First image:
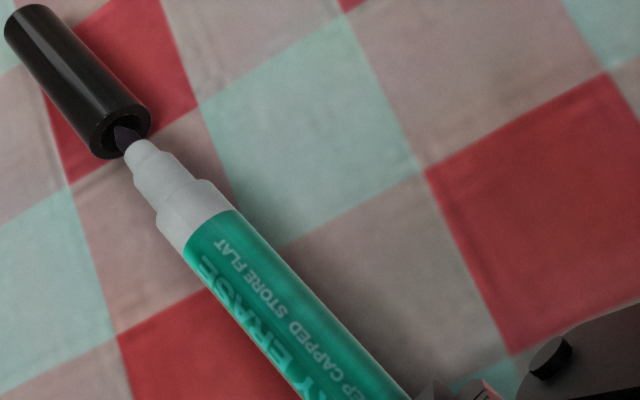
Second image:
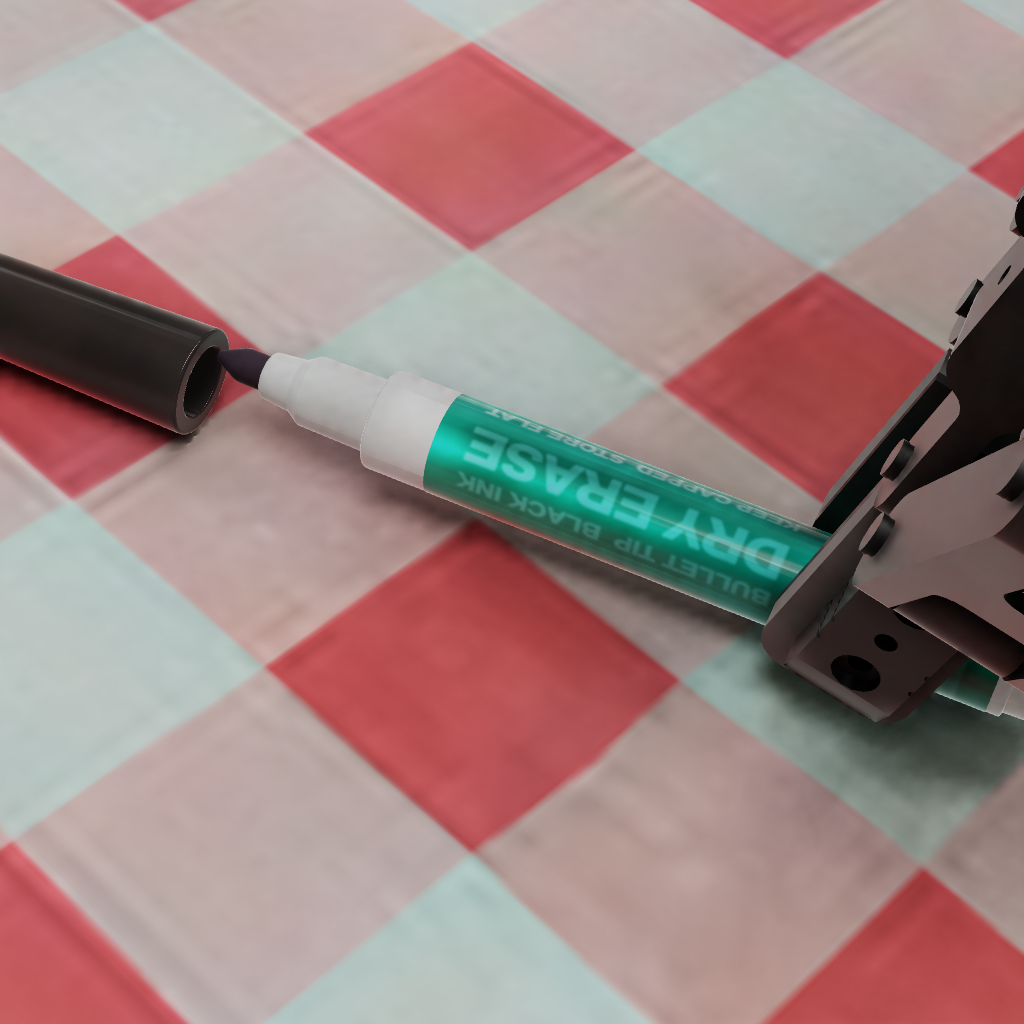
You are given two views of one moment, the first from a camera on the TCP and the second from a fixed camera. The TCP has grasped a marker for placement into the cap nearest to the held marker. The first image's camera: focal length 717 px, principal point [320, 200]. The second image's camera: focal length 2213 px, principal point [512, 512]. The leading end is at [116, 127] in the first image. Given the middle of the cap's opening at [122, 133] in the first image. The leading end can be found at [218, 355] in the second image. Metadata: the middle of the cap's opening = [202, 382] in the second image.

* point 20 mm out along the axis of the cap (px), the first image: [170, 189]
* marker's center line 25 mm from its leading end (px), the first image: [181, 200]
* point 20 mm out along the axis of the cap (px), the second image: [325, 429]
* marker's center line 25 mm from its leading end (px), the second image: [374, 415]
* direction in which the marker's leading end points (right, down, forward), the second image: [-0.91, -0.36, 0.21]
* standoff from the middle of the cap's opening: 2 mm
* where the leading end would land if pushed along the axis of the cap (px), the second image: [207, 350]
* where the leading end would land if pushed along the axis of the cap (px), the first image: [112, 122]
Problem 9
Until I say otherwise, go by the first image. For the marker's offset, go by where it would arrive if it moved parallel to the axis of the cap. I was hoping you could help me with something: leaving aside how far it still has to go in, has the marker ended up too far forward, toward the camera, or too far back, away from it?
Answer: forward
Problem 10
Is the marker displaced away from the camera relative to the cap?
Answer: No
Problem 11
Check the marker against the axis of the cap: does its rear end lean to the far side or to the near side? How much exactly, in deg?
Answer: 1° to the far side
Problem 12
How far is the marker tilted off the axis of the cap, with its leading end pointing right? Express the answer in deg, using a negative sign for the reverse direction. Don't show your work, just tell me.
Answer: -1
